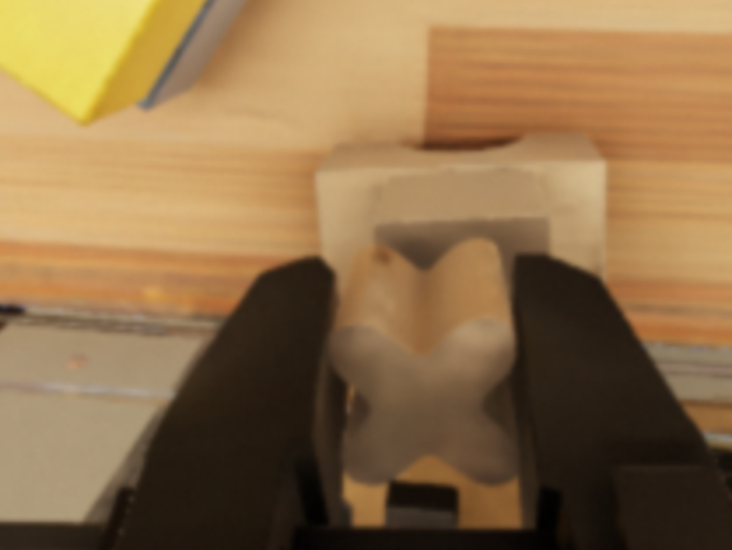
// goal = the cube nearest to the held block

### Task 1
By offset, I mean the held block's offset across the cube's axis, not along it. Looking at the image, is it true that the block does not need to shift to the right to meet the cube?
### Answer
No
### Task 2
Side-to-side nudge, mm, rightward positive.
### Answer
5.9 mm
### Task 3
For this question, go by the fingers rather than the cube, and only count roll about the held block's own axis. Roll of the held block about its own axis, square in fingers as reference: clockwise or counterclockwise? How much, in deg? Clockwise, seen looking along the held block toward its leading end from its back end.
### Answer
1.8° counterclockwise
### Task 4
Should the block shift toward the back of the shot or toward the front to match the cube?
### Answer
Toward the back
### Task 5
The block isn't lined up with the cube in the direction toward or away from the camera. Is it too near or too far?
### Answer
Too near
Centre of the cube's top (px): (463, 297)
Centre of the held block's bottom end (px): (428, 311)
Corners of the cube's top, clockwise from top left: (371, 221), (551, 213), (553, 371), (384, 373)
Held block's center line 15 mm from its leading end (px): (427, 356)
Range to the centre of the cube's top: 13.6 cm
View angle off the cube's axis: 24.7°
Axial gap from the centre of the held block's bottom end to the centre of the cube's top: 9.7 mm
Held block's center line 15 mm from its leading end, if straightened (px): (424, 356)
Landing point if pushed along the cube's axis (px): (430, 286)
